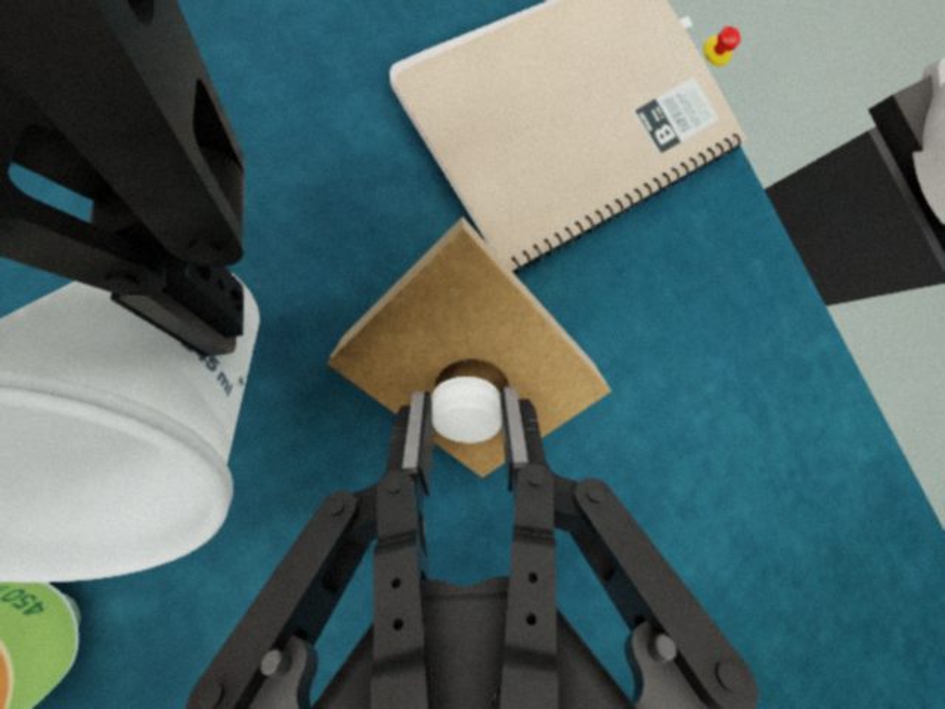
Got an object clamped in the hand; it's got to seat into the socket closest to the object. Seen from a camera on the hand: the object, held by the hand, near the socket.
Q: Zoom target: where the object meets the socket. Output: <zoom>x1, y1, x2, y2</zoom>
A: <zoom>390, 320, 550, 480</zoom>
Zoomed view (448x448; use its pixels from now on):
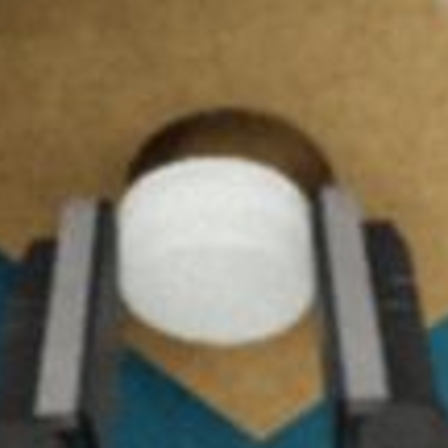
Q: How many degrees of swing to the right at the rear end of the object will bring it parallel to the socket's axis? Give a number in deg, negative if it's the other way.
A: 1
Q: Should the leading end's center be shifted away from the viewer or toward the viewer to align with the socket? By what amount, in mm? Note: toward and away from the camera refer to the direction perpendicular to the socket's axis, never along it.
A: 0.8 mm away
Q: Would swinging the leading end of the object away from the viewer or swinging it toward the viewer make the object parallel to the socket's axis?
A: Away
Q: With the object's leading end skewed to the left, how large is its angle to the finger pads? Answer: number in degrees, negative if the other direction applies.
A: 0
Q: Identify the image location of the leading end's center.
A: (214,217)
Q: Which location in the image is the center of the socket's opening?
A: (229,200)
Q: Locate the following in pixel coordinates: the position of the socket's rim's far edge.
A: (232,283)
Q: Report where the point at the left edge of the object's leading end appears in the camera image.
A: (118,220)
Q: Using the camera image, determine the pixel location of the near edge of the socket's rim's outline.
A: (225,108)
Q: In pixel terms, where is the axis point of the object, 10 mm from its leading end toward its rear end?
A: (214,268)
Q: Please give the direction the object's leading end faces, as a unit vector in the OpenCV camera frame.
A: [-0.02, -0.71, 0.71]
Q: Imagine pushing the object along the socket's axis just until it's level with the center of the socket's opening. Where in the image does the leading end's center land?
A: (213,197)
